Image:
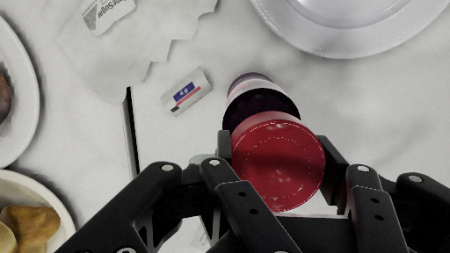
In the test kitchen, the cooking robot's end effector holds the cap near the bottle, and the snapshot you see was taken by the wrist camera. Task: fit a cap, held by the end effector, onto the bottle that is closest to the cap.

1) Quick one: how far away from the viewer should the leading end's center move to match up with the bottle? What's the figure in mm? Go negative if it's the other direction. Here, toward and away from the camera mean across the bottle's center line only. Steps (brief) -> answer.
Leading end at (270, 154), bottle at (263, 132)
Gap along the axis ≈ 14.1 mm
Pushed straight on, it lands at (267, 145)
Its miss has a component of 13.7 px away from the viewer
Scale that way ≈ 1.58 px/mm
Offset = 13.7 / 1.58 = 8.7 mm
Answer: -8.7
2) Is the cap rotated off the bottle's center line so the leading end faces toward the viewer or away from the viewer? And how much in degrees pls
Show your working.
If it were straight, the cap would be seen about 23° from end-on
It's seen about 22° from end-on
Its back end leans 23 - 22 = 1° toward the viewer, so its leading end points away from the viewer
Answer: Away, 1°
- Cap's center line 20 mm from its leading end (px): (276, 168)
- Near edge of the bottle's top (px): (252, 99)
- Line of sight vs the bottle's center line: 19°
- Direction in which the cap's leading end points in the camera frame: [0.00, -0.25, 0.97]
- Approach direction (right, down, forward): [0.03, -0.29, 0.96]
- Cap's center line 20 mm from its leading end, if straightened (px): (275, 170)
